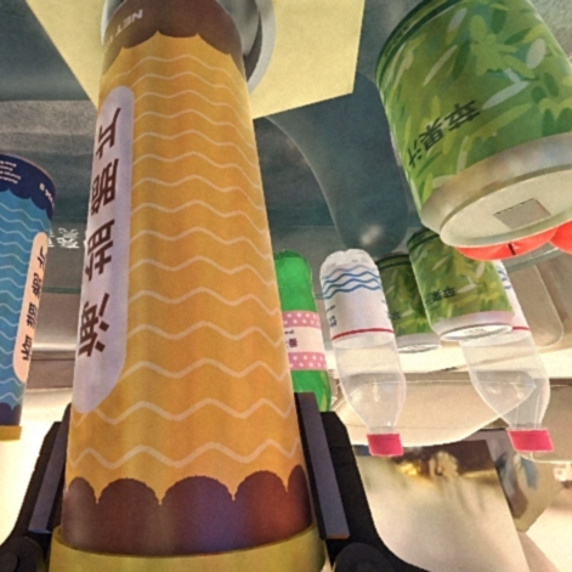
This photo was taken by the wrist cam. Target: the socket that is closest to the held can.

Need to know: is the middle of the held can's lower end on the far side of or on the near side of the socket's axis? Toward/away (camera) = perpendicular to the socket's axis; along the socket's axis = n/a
Far side
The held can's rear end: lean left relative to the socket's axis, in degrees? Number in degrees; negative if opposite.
-1
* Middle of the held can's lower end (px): (173, 63)
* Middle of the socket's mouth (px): (188, 50)
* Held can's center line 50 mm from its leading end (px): (175, 139)
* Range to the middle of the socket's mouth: 20.4 cm
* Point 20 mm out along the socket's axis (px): (189, 78)
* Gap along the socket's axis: 2 mm
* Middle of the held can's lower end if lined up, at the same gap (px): (188, 53)
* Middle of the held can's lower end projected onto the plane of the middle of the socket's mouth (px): (173, 60)
